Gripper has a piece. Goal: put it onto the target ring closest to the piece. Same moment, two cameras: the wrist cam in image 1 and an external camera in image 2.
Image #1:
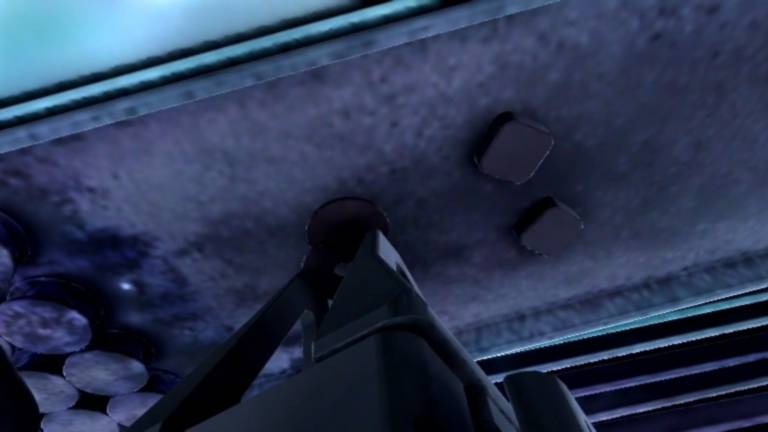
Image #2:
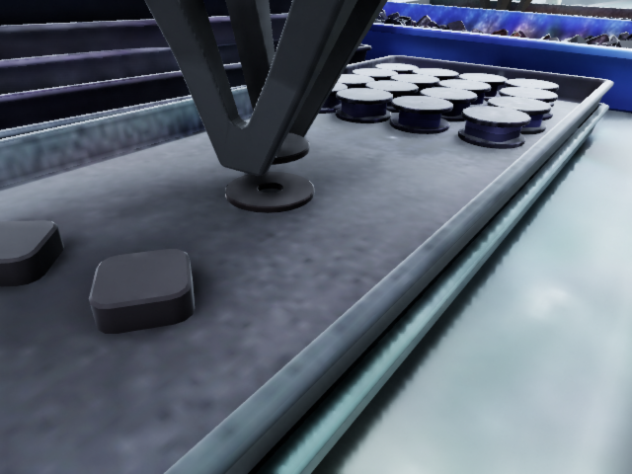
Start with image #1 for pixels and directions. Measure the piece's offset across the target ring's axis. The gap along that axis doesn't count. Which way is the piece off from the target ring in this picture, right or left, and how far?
Left, 2.2 mm
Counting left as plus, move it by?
-2.2 mm
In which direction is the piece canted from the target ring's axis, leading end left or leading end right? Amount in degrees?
0 degrees
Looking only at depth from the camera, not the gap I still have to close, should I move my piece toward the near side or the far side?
Toward the near side.
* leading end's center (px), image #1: (345, 267)
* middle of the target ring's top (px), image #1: (348, 234)
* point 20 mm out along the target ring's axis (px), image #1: (353, 274)
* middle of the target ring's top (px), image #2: (269, 187)
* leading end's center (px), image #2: (265, 149)
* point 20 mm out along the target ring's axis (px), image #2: (267, 127)
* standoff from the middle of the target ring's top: 11.2 mm
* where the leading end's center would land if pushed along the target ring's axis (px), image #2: (266, 181)
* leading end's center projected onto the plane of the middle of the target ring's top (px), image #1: (343, 245)
